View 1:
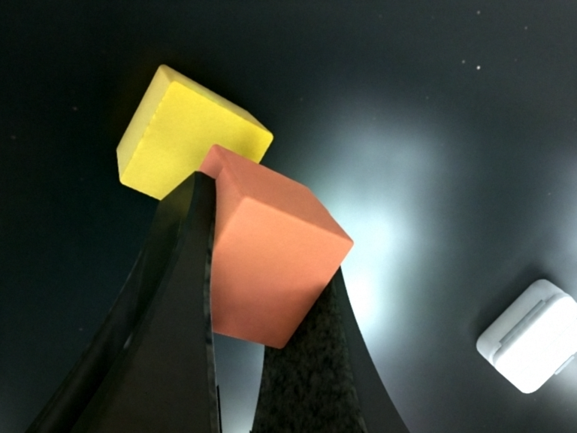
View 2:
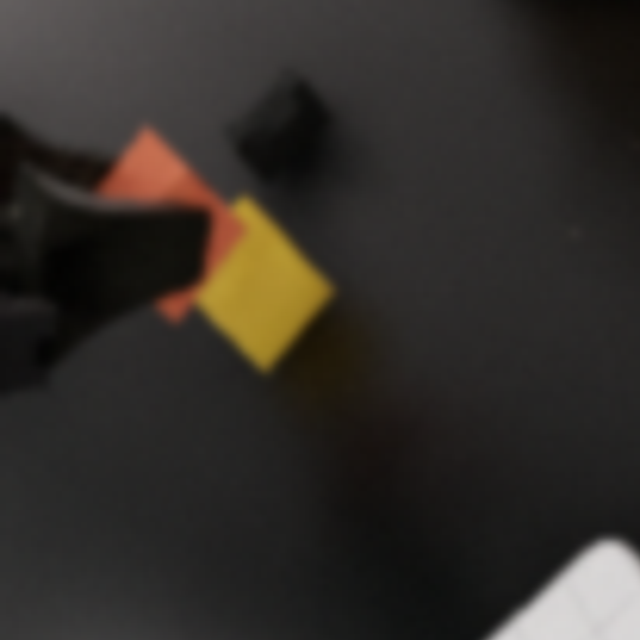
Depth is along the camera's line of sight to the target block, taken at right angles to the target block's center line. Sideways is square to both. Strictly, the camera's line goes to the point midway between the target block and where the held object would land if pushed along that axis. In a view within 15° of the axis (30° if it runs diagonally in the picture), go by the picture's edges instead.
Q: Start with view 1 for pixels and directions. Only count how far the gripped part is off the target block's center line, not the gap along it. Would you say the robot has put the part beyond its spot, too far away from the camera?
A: Yes

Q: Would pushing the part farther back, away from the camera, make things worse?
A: Yes

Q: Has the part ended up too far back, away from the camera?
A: Yes

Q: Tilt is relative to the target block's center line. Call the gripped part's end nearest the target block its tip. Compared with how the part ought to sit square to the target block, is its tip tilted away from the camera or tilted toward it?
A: Toward it

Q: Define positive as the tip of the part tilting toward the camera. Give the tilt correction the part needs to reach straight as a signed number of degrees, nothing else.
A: -6

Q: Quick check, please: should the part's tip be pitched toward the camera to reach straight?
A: No
